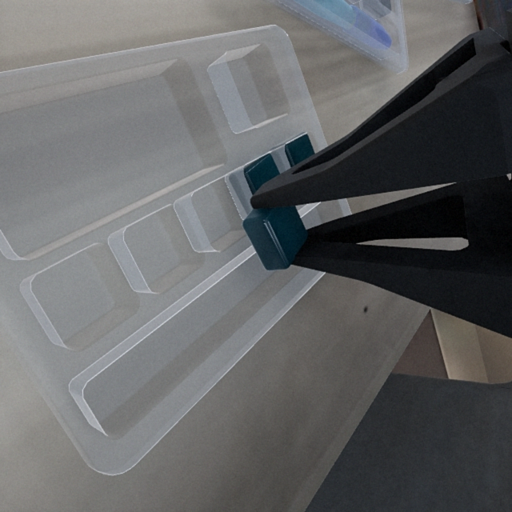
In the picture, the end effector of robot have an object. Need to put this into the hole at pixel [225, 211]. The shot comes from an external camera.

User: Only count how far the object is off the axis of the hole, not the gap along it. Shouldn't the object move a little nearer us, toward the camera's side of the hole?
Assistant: Yes
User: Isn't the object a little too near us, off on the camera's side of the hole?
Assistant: No
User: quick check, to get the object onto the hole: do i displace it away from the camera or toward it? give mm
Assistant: toward the camera, 5 mm
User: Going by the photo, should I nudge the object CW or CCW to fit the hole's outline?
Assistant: Nudge it 10.1° CW.
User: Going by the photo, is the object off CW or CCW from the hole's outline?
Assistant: It's off 10.1° CCW.
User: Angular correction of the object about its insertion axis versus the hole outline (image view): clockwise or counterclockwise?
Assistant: clockwise
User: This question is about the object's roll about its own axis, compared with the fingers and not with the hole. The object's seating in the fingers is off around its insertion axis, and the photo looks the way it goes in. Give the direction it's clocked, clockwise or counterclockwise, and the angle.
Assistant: counterclockwise, 5.3°
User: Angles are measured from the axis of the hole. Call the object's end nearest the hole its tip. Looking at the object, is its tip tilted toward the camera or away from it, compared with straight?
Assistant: toward
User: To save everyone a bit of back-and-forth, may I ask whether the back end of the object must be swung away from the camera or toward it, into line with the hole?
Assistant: Toward
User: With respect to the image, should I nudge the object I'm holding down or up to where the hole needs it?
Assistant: up
